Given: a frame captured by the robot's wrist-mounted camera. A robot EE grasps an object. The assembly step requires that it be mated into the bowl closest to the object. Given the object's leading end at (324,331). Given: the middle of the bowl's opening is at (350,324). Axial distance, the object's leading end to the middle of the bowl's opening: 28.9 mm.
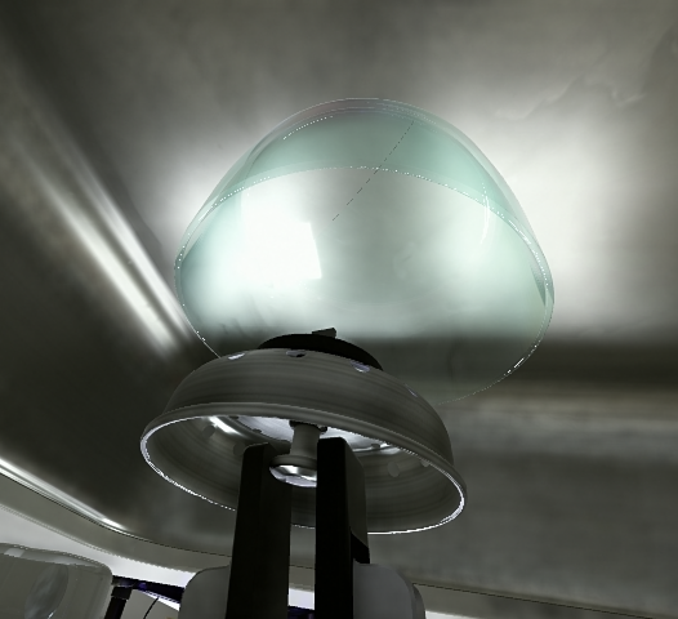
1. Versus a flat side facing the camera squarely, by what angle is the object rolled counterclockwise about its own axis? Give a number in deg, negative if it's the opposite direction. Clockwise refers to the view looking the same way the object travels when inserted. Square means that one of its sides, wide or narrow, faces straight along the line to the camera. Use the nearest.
30.7
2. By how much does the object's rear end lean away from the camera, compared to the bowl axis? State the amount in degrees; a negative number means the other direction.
0.7
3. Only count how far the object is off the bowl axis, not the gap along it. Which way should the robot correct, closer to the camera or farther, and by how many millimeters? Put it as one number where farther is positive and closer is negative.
+31 mm
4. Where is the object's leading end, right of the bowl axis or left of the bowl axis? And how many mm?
9 mm left
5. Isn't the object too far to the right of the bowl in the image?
No
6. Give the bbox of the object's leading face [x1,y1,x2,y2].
[311, 327, 336, 335]
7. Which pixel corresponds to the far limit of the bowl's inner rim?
(336,405)
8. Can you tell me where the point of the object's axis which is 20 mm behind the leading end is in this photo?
(314,385)
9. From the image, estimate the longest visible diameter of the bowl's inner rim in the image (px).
368
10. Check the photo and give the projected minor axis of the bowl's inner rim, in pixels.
237
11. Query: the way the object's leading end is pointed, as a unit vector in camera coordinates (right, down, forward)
[0.16, -0.77, 0.62]
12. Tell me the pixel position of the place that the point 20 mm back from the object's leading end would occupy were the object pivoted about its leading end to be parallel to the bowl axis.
(315,385)
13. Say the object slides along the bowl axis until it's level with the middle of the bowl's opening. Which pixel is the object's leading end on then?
(334,268)
